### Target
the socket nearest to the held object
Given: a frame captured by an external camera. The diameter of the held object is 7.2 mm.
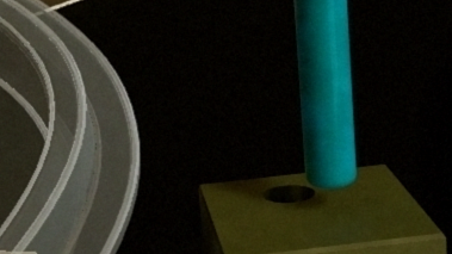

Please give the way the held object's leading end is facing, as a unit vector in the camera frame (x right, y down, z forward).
[0.07, 0.96, 0.26]
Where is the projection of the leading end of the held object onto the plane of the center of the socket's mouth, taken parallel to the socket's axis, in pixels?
[332, 206]
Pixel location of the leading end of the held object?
[331, 182]
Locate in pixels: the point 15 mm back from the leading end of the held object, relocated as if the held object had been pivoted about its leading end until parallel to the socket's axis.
[326, 80]
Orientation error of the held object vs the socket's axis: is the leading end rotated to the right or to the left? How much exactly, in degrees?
1° right
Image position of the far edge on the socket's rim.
[288, 185]
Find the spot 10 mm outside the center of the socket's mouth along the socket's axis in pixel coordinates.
[285, 129]
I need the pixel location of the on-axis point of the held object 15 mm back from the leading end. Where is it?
[325, 81]
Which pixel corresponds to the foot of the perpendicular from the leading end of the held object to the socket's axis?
[287, 170]
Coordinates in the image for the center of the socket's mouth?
[288, 193]
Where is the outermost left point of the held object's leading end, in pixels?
[306, 184]
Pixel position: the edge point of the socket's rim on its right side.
[315, 192]
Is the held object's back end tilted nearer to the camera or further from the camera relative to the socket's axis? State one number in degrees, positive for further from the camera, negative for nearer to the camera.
-1
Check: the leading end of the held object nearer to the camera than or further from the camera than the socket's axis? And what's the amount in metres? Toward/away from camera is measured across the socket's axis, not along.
0.0065 m nearer
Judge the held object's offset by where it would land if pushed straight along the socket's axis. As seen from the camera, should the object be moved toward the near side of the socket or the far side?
far
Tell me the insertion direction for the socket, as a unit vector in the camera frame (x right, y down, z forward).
[0.06, 0.97, 0.24]
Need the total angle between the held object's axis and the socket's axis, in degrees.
1
